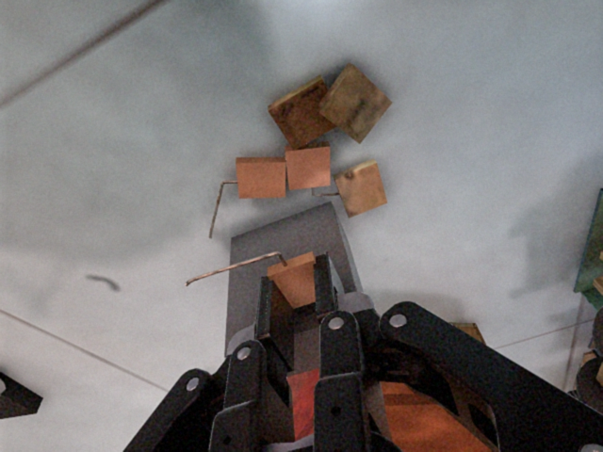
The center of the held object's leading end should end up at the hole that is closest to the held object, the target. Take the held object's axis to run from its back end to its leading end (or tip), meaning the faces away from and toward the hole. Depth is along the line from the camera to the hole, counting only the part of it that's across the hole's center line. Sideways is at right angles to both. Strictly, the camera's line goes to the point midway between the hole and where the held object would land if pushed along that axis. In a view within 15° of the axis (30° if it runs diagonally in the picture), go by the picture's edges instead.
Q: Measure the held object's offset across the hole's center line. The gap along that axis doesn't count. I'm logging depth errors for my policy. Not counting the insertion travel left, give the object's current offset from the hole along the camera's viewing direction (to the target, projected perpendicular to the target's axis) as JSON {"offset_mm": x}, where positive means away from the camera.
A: {"offset_mm": 1.8}
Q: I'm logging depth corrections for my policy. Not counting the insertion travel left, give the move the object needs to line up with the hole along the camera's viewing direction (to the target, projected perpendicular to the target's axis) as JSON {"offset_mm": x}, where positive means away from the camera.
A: {"offset_mm": -1.8}
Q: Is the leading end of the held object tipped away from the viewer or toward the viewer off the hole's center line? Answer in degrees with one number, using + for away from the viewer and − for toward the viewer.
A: -4.9
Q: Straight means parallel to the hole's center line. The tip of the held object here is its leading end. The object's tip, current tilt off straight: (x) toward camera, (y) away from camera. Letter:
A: x
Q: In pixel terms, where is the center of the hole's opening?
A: (315, 304)
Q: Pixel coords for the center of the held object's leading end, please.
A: (311, 298)
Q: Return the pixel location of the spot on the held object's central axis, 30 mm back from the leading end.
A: (284, 255)
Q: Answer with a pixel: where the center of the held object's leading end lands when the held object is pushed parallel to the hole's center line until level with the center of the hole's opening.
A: (314, 301)
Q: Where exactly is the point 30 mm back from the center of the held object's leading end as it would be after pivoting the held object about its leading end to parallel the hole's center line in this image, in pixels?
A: (286, 259)
